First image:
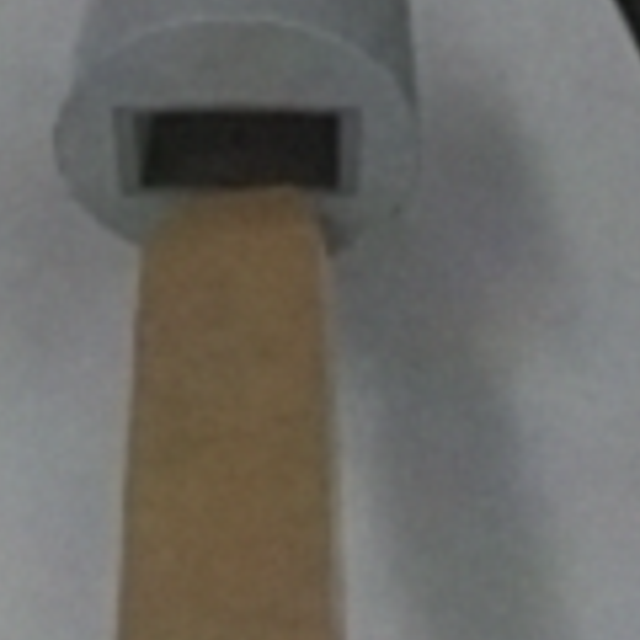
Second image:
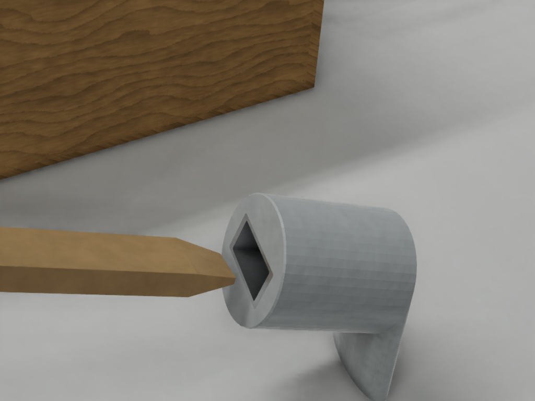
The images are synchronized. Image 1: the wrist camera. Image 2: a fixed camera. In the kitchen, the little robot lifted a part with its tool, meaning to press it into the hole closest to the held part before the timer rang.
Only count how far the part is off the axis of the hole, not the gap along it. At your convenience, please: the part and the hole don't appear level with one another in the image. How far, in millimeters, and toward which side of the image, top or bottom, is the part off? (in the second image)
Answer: Toward the bottom, 2.9 mm
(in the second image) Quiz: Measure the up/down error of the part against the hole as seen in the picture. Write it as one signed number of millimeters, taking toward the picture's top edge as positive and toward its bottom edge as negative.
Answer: -2.9 mm
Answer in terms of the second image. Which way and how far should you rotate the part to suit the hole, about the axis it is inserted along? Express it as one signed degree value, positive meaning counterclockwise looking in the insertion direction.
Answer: -11°
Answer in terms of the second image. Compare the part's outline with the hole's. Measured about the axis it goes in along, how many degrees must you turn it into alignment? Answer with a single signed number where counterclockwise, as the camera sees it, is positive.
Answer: -11 degrees
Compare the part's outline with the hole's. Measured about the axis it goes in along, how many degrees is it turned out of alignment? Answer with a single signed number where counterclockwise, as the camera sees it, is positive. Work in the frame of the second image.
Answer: +11 degrees
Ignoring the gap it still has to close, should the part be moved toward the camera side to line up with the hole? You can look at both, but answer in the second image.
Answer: Yes
